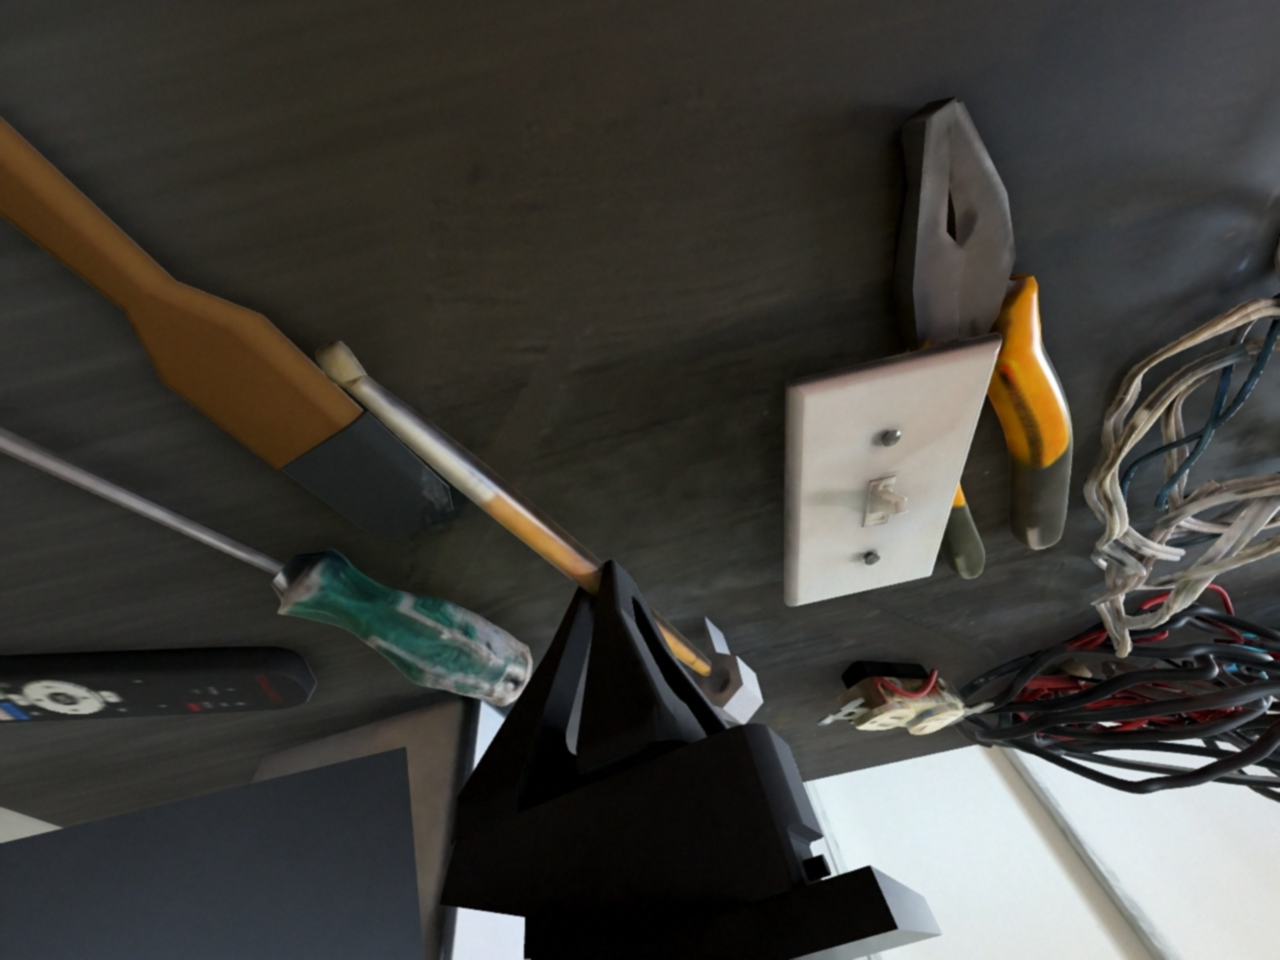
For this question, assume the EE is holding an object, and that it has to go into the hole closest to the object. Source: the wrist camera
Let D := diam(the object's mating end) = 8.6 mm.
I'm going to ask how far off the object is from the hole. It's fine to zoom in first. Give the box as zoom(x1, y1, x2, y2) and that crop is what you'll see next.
zoom(650, 610, 750, 710)
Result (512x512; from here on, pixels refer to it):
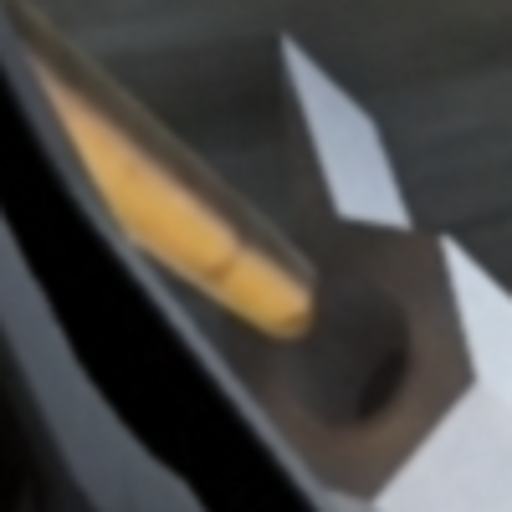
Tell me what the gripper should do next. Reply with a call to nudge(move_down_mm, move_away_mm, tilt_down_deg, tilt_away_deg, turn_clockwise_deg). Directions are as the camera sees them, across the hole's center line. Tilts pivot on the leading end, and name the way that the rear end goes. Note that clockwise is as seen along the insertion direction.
nudge(0.4, -5.9, -1, 7, 0)
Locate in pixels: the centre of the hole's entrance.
(342, 349)
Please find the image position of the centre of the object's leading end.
(293, 303)
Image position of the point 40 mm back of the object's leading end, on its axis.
(107, 150)
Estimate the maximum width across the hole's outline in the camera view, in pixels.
157 px
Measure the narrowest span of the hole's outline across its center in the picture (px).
131 px
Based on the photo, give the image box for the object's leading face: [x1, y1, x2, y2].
[259, 264, 328, 342]
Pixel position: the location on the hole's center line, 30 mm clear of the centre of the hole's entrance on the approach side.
(183, 214)
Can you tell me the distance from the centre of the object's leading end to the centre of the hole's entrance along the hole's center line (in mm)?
1.9 mm
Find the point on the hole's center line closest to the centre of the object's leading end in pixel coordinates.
(332, 341)
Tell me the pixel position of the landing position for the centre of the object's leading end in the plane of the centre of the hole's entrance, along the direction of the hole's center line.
(303, 311)
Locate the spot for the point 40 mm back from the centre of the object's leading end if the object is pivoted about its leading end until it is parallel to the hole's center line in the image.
(75, 116)
